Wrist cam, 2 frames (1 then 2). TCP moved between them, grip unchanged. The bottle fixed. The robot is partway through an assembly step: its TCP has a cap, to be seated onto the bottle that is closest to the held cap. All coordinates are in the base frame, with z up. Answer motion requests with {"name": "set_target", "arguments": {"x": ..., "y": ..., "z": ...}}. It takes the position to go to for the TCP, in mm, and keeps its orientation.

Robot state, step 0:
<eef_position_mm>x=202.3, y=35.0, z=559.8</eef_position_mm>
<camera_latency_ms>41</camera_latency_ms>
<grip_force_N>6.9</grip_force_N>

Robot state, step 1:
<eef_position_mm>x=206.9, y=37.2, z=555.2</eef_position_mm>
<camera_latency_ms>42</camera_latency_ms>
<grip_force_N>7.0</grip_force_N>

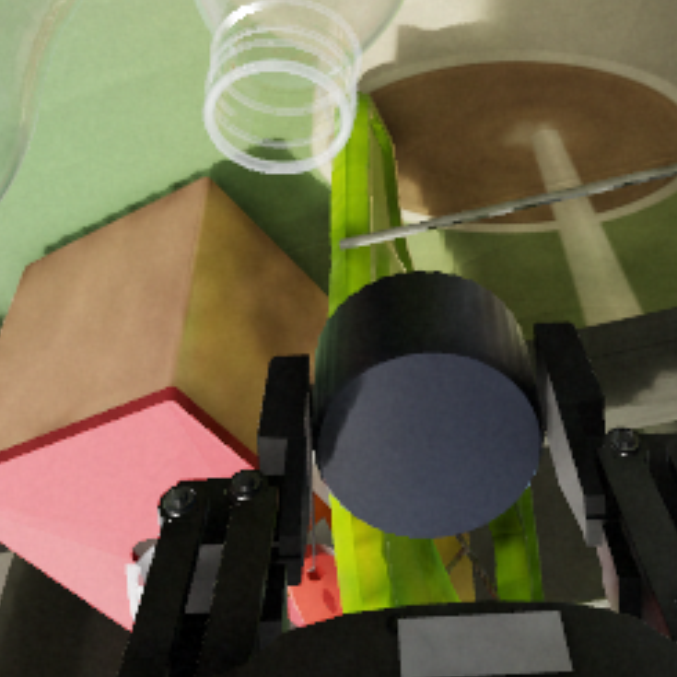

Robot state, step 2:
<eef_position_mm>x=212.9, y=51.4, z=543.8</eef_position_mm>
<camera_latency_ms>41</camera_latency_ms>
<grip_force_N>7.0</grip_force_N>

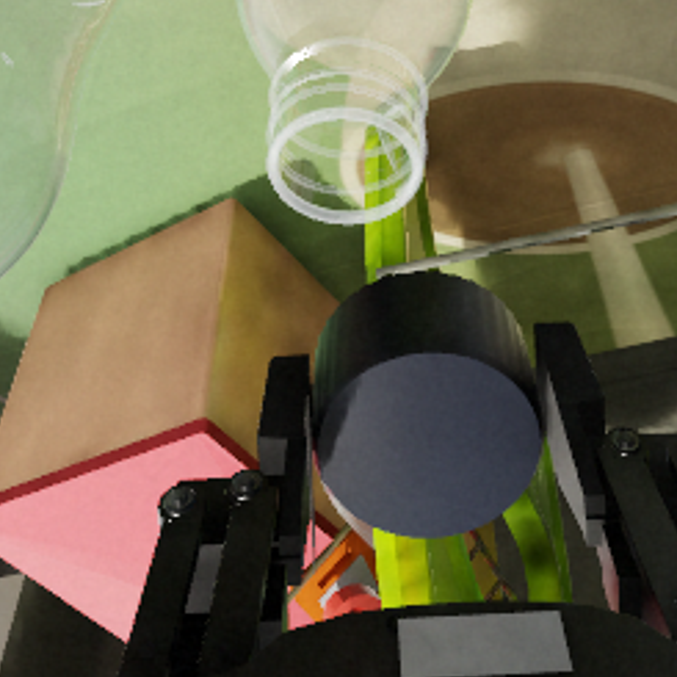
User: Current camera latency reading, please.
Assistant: 41 ms
